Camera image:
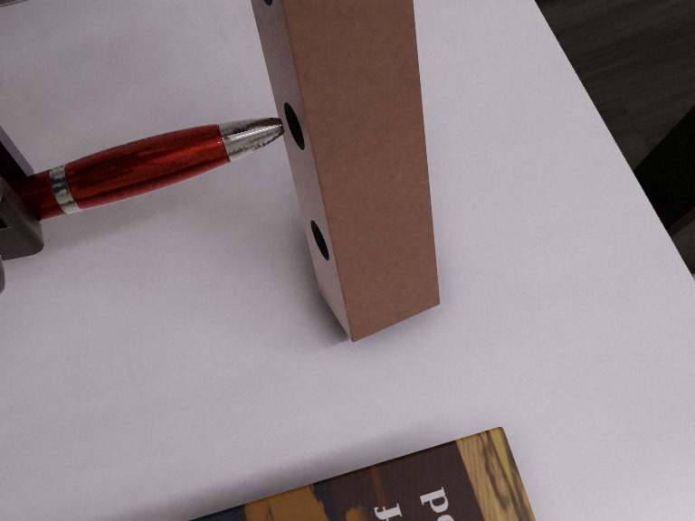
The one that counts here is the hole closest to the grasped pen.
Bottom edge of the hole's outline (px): (303, 150)
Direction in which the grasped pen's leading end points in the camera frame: [0.95, -0.30, 0.04]
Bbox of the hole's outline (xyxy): [284, 102, 304, 150]
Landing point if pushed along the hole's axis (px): (294, 121)
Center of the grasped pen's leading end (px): (283, 125)
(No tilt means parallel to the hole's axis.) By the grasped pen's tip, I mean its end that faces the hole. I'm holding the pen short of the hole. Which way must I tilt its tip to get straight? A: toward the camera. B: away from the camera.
B
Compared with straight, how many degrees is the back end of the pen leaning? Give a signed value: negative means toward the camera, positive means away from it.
+11°
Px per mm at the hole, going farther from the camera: 0.9
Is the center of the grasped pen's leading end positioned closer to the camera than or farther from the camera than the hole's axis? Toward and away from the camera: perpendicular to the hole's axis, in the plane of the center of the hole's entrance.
Closer
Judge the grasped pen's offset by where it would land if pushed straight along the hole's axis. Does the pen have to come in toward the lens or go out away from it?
out
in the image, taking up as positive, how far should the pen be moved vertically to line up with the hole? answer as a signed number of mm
-1.2 mm
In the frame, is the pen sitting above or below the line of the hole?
Above
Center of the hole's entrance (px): (294, 126)
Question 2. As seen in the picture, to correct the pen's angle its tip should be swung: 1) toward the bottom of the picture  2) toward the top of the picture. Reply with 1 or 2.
2
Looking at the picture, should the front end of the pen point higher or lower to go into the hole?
higher
